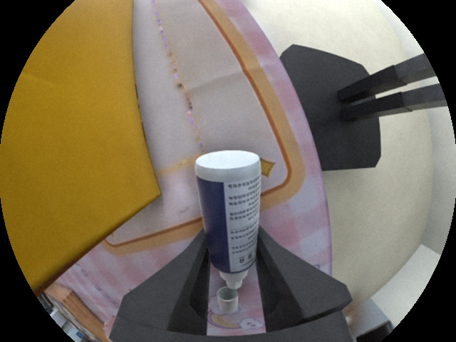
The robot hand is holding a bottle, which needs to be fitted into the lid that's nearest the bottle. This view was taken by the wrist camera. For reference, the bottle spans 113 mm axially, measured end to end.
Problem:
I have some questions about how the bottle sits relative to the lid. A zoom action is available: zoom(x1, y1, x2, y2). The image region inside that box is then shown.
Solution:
zoom(190, 220, 290, 320)
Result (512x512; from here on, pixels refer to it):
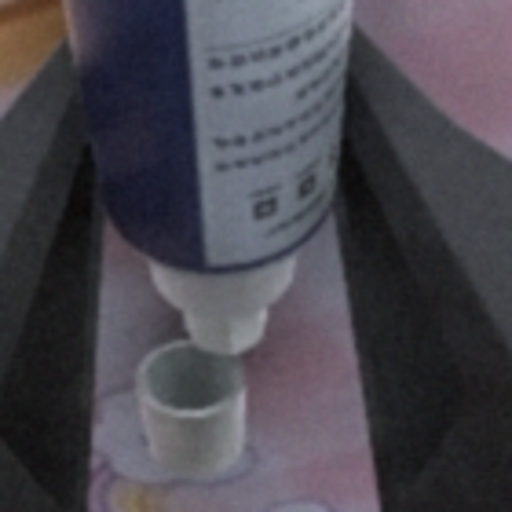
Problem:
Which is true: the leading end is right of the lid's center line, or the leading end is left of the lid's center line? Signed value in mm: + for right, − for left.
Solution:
+7
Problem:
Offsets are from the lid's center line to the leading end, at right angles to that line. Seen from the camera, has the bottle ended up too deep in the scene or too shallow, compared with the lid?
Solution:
Too deep
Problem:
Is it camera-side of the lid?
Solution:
No.
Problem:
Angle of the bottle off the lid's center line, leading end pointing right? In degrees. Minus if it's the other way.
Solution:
+0.8
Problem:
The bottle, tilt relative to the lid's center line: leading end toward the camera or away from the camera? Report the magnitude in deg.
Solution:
away, 13.9°
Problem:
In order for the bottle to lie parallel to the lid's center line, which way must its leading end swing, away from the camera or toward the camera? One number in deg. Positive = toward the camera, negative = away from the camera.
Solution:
+13.9
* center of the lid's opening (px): (190, 376)
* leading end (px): (226, 322)
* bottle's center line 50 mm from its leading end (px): (216, 146)
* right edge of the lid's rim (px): (237, 374)
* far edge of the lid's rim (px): (189, 344)
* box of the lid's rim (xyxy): [145, 345, 237, 410]
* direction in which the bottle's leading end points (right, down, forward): [0.05, 0.93, 0.36]
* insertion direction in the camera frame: [0.05, 0.99, 0.13]
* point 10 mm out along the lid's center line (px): (187, 341)
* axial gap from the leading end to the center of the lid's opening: 5 mm
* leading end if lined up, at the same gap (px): (189, 360)
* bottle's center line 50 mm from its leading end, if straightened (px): (216, 90)
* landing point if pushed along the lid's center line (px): (227, 339)
